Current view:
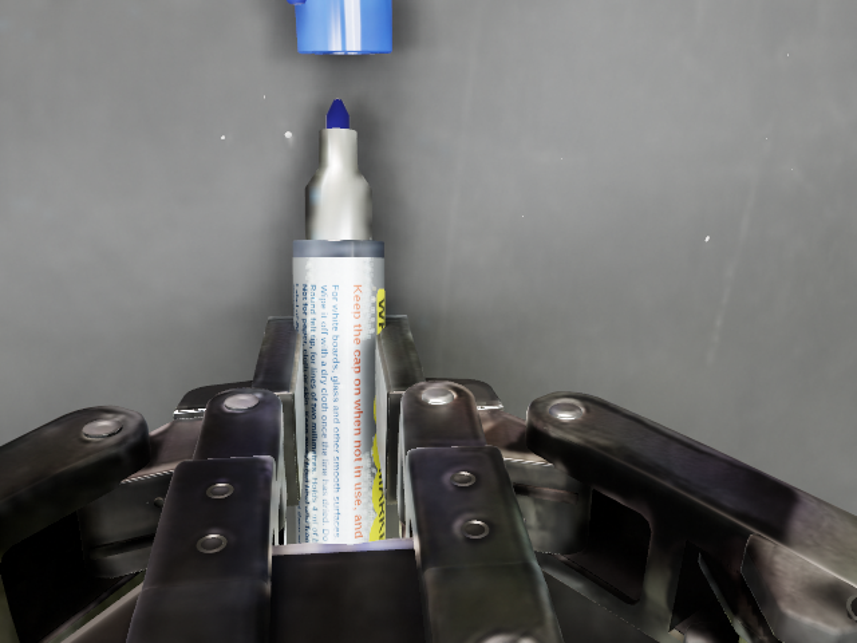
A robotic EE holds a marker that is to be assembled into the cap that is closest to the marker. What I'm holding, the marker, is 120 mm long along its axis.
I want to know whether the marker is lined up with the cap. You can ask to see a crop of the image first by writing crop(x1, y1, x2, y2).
crop(190, 0, 450, 260)
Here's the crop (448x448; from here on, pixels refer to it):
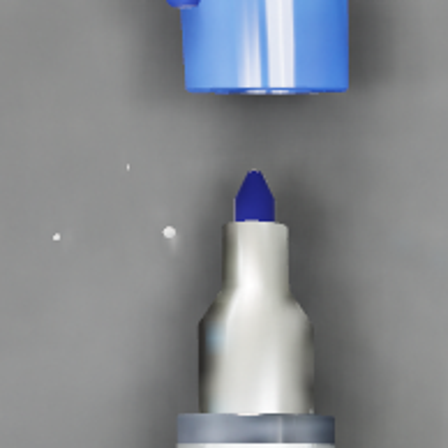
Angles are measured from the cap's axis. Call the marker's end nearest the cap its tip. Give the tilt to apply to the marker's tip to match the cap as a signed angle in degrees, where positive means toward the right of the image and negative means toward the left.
-2°
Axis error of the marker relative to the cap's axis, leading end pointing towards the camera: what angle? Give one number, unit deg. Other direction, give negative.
-14
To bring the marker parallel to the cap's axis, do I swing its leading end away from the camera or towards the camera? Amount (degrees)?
Towards, 14 deg
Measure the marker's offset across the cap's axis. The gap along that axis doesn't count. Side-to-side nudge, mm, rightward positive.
1.8 mm
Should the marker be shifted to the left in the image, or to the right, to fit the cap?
It should be shifted to the right.
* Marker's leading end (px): [254, 169]
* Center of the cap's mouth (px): [267, 91]
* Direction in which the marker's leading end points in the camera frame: [0.00, -1.00, -0.07]
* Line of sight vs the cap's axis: 89 deg
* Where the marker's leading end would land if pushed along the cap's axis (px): [251, 92]
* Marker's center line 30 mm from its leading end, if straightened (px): [265, 431]
